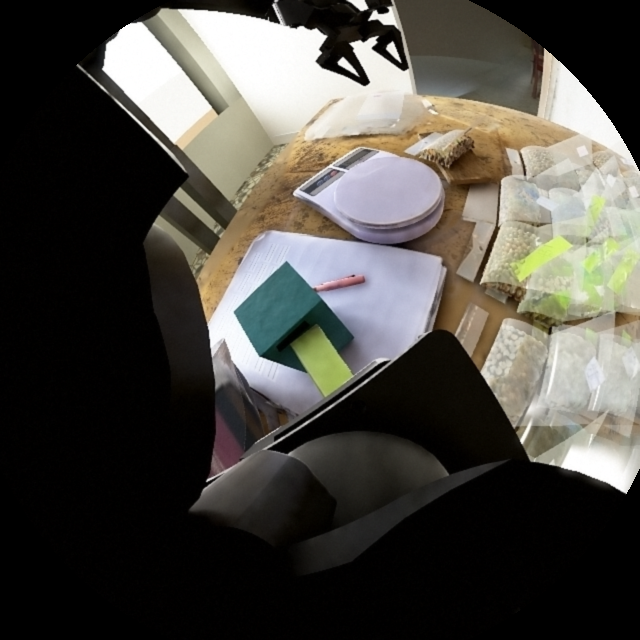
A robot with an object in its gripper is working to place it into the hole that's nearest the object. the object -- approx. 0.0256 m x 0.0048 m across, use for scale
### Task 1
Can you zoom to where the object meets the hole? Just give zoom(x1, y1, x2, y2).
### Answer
zoom(250, 300, 380, 430)
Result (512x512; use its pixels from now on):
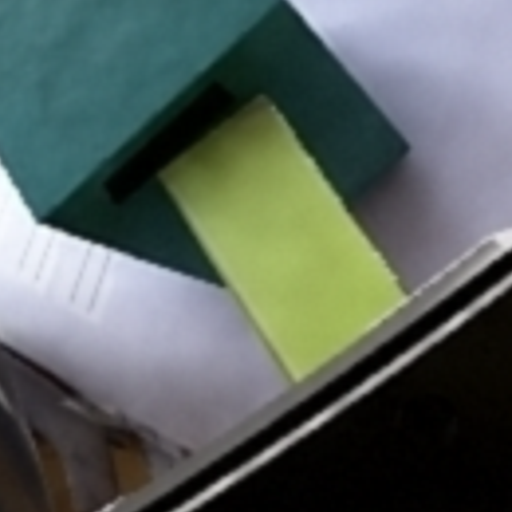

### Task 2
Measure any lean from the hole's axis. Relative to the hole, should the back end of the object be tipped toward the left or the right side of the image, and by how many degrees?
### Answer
Toward the right side, 4 degrees

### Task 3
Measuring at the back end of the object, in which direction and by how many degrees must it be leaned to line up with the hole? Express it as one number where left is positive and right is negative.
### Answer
-4°

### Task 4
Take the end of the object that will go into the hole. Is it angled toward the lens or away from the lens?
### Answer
Toward the lens

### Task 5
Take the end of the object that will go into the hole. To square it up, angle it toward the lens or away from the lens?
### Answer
Away from the lens

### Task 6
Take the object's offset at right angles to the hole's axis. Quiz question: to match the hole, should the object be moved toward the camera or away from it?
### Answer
Toward it

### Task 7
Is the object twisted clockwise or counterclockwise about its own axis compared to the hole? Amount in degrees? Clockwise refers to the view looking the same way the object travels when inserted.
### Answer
Clockwise, 1°

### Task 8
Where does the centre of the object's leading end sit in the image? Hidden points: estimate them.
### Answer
(213, 137)

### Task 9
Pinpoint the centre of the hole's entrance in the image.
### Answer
(165, 145)

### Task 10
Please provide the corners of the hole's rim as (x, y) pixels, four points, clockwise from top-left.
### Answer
(91, 193), (215, 80), (237, 98), (119, 206)

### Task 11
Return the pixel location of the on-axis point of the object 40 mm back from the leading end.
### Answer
(328, 308)

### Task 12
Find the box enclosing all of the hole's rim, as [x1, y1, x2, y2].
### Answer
[91, 80, 237, 206]

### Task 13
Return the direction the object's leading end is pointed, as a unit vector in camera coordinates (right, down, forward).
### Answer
[-0.53, -0.74, 0.43]

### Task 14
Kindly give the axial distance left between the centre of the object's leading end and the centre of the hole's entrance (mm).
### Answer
2 mm

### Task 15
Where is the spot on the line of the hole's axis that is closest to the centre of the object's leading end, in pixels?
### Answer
(171, 154)

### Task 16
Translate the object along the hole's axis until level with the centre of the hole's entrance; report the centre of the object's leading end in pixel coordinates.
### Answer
(207, 128)
